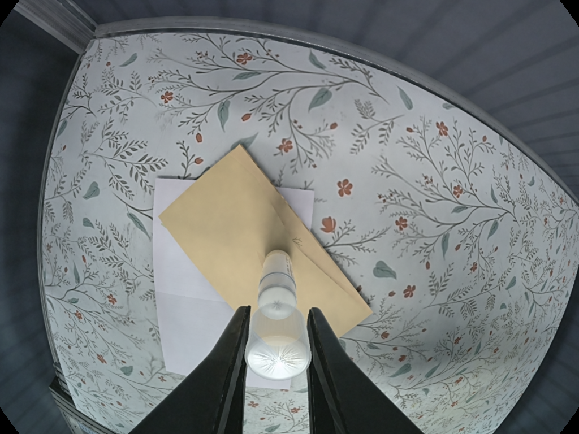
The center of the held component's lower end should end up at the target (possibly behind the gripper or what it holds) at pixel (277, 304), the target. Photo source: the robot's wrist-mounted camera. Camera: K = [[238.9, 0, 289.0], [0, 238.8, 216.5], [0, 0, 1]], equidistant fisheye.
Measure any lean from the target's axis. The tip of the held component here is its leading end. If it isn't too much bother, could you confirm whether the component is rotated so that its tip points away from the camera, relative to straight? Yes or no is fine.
No
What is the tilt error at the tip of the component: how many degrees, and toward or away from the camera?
2° toward the camera
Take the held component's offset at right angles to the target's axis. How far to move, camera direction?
2.1 mm away from the camera.
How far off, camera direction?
2.1 mm too close to the camera.
